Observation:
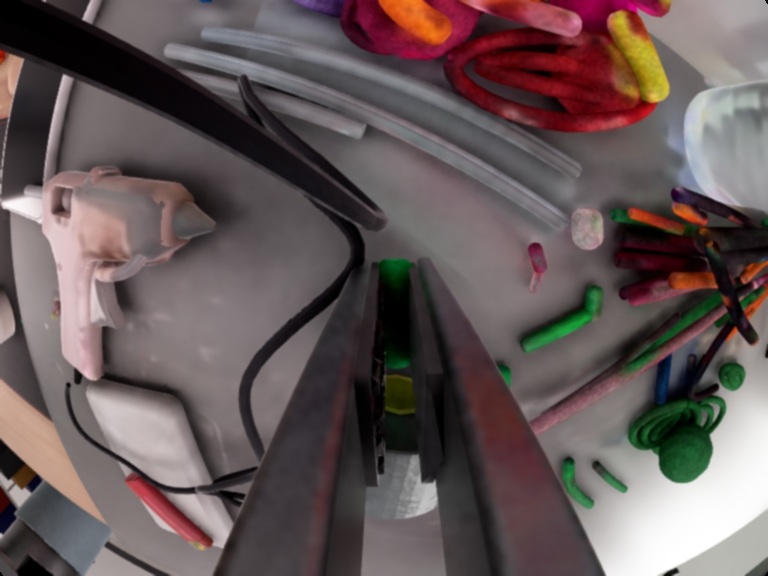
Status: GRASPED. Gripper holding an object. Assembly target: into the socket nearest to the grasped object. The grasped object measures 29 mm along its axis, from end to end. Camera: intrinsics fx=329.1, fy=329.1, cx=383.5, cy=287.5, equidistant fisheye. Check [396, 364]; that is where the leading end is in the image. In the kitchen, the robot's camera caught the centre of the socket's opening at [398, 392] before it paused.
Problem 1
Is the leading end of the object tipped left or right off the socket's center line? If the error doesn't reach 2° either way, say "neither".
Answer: right

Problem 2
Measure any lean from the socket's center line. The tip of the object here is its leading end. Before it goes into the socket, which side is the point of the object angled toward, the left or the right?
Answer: It's angled toward the right.

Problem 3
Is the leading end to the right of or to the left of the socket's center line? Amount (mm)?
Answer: 1.8 mm left

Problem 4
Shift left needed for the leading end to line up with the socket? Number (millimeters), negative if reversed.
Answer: -1.8

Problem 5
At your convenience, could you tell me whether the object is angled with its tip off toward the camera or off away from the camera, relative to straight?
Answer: Toward

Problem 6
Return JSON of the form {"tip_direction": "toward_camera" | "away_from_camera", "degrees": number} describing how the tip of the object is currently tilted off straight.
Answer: {"tip_direction": "toward_camera", "degrees": 5.7}

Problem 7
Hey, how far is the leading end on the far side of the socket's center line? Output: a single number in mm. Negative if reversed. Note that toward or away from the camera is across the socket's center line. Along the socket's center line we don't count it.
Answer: -2.5

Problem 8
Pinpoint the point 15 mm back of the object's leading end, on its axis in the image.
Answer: [395, 311]

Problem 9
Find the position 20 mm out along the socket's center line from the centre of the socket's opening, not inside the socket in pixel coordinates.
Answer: [409, 332]

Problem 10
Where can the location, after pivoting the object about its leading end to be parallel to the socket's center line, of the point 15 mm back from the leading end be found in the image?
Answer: [405, 314]

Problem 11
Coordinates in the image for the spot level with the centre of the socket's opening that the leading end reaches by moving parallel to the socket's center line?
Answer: [391, 396]
